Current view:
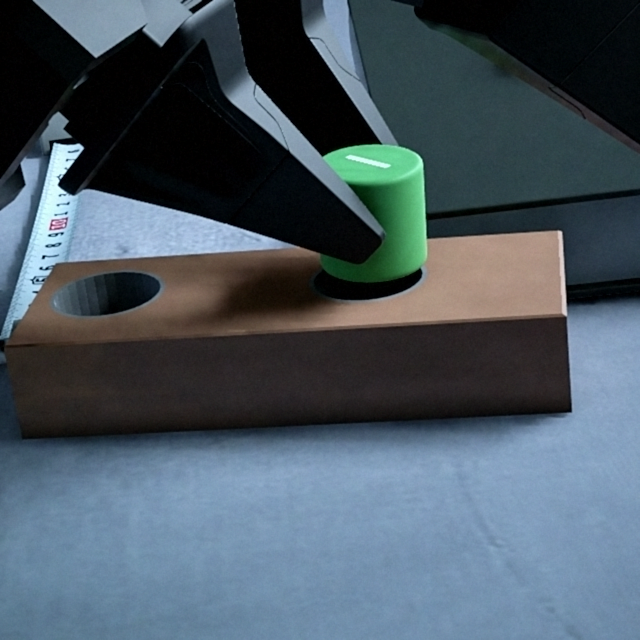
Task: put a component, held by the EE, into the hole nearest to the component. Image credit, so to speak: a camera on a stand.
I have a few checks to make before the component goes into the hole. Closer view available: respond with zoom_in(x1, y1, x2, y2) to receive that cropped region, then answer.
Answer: zoom_in(270, 120, 490, 340)
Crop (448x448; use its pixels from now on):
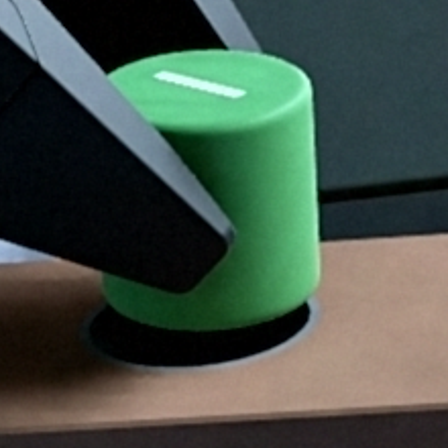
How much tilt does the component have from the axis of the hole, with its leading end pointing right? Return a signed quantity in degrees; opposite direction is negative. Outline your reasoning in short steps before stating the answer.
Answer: Leading end at (211, 289)
20 mm back along its center line: (202, 146)
If it were straight, that would be at (196, 146)
The difference has a component of 6.5 px right
At about 7.8 px/mm, that's 6.5 / 7.8 = 0.8 mm
Its top leans asin(0.8 / 20) = 2° that way, so its leading end points left
=> -2
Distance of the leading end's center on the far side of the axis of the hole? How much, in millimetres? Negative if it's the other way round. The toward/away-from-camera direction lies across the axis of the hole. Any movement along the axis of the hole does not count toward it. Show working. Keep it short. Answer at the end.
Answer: Leading end at (211, 289), hole at (199, 321)
Gap along the axis ≈ 3.3 mm
Pushed straight in, it lands at (213, 312)
Its miss has a component of 7.0 px farther from the camera
Scale that way ≈ 2.99 px/mm
Offset = 7.0 / 2.99 = 2.3 mm
=> 2.3
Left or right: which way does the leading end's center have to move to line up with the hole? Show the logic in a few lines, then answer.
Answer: Leading end at (211, 289), hole at (199, 321)
Gap along the axis ≈ 3.3 mm
Pushed straight in, it lands at (213, 312)
Its miss has a component of 15.3 px right
Scale that way ≈ 7.65 px/mm
Offset = 15.3 / 7.65 = 2.0 mm
=> left
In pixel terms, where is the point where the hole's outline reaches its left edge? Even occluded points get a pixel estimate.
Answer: (88, 333)
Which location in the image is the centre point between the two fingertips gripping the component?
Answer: (251, 220)
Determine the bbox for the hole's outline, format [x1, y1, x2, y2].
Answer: [88, 277, 310, 367]
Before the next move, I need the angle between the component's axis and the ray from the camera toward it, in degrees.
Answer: 66
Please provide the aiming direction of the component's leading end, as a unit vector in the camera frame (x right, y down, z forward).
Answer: [0.07, 0.90, 0.43]
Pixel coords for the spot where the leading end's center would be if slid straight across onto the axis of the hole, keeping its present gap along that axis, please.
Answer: (196, 297)
